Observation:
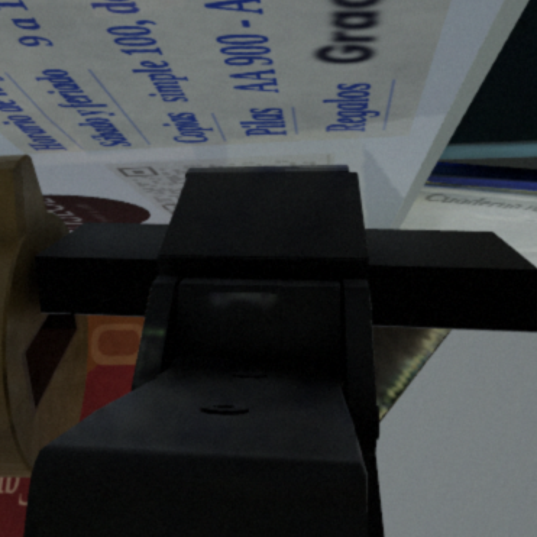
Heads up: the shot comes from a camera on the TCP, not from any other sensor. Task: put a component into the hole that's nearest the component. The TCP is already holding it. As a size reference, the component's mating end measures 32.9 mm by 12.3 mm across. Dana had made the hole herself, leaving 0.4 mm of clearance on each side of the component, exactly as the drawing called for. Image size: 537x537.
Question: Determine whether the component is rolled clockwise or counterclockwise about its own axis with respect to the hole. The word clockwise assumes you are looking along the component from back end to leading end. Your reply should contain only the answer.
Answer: clockwise
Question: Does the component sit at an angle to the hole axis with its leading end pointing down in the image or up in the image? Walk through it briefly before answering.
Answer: Leading end at (62, 263)
50 mm back along its center line: (283, 269)
If it were straight, that would be at (283, 255)
The difference has a component of 13.9 px down in the image
At about 4.62 px/mm, that's 13.9 / 4.62 = 3.0 mm
Its back end leans asin(3.0 / 50) = 3° that way, so its leading end points up in the image
Answer: up
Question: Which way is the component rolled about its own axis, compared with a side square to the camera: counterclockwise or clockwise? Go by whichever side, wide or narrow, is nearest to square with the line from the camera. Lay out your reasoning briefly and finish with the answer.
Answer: Across its leading end, its midline runs from (60, 237) to (63, 289)
Square to the camera, that would run from (63, 236) to (61, 290)
So it's rolled about 16° counterclockwise
Answer: counterclockwise
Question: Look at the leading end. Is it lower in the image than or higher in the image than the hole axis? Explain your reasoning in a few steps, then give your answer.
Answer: Leading end at (62, 263), hole at (53, 339)
Gap along the axis ≈ 1.7 mm
Pushed straight in, it lands at (54, 264)
Its miss has a component of 75.4 px up in the image
Scale that way ≈ 4.48 px/mm
Offset = 75.4 / 4.48 = 16.8 mm
Answer: higher
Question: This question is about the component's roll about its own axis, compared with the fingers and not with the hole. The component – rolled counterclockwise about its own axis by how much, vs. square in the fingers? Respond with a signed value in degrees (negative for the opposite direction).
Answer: -11
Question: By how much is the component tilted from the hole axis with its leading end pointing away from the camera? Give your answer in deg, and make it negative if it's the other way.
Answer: 1
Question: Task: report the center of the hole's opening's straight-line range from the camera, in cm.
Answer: 17.6 cm
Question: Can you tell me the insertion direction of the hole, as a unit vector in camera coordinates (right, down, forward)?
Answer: [-0.99, 0.05, 0.14]
